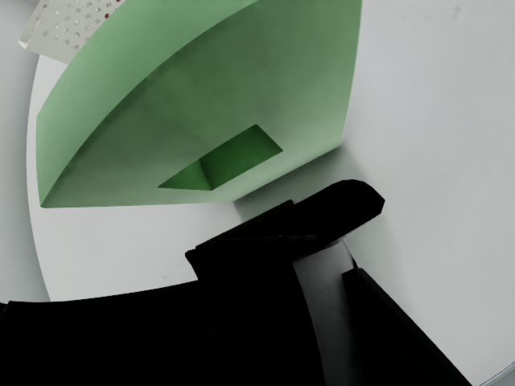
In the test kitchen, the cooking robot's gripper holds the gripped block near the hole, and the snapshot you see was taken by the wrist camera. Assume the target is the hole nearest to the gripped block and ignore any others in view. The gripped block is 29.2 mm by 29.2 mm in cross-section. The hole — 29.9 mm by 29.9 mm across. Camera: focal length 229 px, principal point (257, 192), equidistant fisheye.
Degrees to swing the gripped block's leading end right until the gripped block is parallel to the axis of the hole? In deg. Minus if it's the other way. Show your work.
Leading end at (253, 221)
10 mm back along its center line: (267, 249)
If it were straight, that would be at (266, 250)
The difference has a component of 0.6 px right
At about 3.22 px/mm, that's 0.6 / 3.22 = 0.2 mm
Its rear end leans asin(0.2 / 10) = 1° that way, so its leading end points left
Answer: 1

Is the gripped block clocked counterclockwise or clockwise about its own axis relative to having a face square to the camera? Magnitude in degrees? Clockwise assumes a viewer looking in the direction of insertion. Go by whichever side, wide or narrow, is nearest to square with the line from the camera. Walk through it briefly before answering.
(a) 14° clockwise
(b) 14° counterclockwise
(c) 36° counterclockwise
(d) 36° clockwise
Across its leading end, its midline runs from (214, 239) to (294, 199)
Square to the camera, that would run from (211, 240) to (294, 200)
So it's rolled about 14° counterclockwise
Answer: b

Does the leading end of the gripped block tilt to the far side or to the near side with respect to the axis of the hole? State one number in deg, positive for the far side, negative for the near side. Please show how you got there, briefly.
If it were straight, the gripped block would be seen about 87° from end-on
It's seen about 87° from end-on
Its rear end leans 87 - 87 = 0°
Answer: 0

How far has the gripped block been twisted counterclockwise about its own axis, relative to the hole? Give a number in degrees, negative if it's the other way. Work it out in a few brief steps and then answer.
Across its leading end, its midline runs from (214, 239) to (294, 199)
Matched to the hole, that would run from (216, 239) to (294, 199)
So it's rolled about 5° clockwise
Answer: -5

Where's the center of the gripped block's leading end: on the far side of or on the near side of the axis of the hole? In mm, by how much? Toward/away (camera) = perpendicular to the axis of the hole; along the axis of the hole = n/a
8.7 mm to the far side
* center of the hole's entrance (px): (227, 166)
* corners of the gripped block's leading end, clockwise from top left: (193, 246), (290, 198), (297, 200), (229, 234)
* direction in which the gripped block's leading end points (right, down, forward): [-0.44, -0.89, 0.15]
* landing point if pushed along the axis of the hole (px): (231, 173)
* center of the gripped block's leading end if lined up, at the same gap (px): (252, 219)
